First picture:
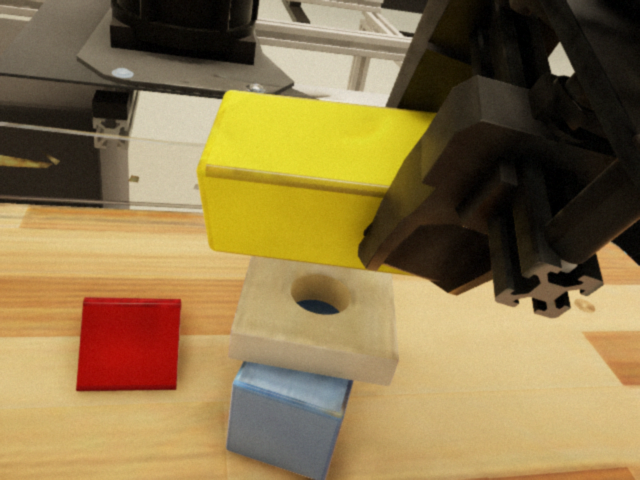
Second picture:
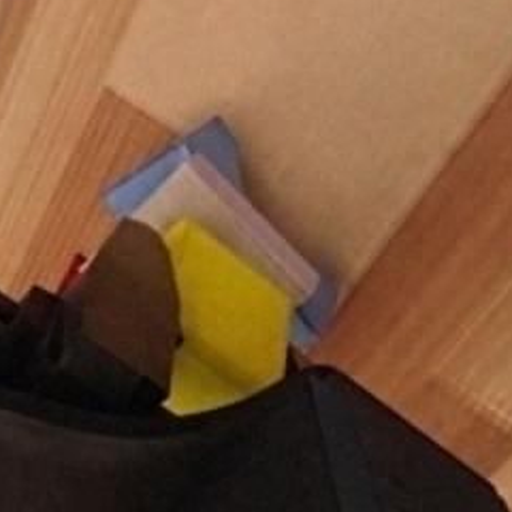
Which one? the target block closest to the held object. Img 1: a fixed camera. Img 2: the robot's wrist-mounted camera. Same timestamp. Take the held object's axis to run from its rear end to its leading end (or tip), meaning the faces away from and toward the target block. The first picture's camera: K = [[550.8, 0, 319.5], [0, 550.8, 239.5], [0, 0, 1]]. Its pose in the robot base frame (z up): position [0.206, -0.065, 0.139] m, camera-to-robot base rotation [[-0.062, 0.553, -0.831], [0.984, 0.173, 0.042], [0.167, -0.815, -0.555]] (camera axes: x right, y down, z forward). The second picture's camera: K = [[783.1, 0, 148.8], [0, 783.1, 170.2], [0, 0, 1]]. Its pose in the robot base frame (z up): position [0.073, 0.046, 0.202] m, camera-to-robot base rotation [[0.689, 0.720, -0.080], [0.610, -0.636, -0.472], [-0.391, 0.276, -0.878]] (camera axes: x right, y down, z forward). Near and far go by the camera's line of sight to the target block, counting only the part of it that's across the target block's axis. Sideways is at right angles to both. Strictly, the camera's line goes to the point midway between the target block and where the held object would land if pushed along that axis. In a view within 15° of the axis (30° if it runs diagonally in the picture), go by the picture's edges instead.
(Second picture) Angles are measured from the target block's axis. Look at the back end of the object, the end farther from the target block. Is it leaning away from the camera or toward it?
Away

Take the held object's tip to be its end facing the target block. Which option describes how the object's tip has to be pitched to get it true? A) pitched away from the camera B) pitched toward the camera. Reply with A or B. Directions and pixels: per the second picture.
A

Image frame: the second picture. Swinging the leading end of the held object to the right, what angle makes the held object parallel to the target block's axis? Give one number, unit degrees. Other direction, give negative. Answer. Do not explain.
17.3

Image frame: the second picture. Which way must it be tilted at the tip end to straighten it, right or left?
right

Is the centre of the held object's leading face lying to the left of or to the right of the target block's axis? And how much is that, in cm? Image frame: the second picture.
right, 0.03 cm

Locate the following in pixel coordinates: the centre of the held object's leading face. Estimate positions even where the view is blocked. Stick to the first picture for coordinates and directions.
(335, 224)

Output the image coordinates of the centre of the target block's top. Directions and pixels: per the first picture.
(320, 293)

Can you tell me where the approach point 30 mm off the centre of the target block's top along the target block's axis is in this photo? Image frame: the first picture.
(339, 203)

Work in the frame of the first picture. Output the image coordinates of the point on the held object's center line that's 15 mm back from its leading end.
(339, 184)

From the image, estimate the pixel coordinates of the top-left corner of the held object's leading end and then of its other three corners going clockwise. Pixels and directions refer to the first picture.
(233, 173), (449, 198), (451, 284), (208, 253)

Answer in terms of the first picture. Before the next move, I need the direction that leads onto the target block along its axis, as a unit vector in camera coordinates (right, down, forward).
[-0.17, 0.81, 0.55]

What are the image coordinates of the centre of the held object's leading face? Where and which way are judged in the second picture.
(149, 327)

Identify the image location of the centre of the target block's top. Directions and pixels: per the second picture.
(186, 282)

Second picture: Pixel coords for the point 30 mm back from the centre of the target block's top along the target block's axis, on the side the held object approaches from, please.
(136, 339)

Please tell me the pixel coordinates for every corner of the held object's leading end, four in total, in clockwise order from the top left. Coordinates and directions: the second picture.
(25, 353), (186, 211), (295, 296), (120, 419)

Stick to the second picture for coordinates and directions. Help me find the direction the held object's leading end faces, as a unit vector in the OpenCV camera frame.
[0.22, -0.54, 0.81]

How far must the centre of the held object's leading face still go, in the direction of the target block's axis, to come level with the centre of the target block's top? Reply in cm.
2.37 cm

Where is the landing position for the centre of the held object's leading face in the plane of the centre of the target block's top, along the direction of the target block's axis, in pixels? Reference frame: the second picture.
(187, 283)

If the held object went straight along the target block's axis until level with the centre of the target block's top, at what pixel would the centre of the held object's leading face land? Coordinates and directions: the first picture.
(319, 293)

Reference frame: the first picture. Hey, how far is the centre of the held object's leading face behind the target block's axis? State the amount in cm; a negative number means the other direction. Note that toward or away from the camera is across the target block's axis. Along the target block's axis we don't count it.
-0.03
